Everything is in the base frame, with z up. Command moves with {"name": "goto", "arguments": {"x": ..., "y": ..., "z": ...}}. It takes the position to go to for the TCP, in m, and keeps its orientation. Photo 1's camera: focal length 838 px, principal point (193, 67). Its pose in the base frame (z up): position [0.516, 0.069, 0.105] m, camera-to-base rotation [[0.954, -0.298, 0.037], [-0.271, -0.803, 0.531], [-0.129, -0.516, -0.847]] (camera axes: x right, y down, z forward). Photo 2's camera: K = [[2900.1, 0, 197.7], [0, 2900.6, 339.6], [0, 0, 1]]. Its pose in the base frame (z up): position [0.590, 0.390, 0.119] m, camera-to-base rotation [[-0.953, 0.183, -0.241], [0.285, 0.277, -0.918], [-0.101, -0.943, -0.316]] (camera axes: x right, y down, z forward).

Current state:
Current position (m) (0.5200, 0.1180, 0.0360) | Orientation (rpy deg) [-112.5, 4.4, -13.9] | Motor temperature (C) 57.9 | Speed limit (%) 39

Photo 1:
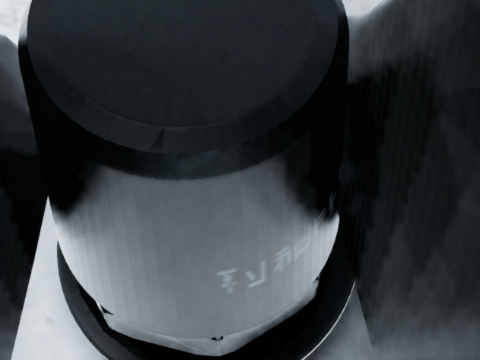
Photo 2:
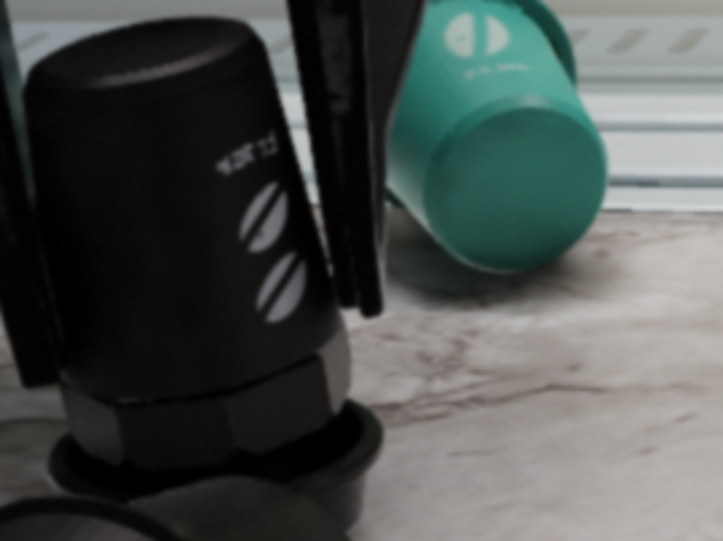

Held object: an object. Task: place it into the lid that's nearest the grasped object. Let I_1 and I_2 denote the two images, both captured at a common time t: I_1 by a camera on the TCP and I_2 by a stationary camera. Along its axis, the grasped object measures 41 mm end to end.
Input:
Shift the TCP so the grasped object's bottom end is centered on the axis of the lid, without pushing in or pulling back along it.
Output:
{"name": "goto", "arguments": {"x": 0.5204, "y": 0.1180, "z": 0.0360}}
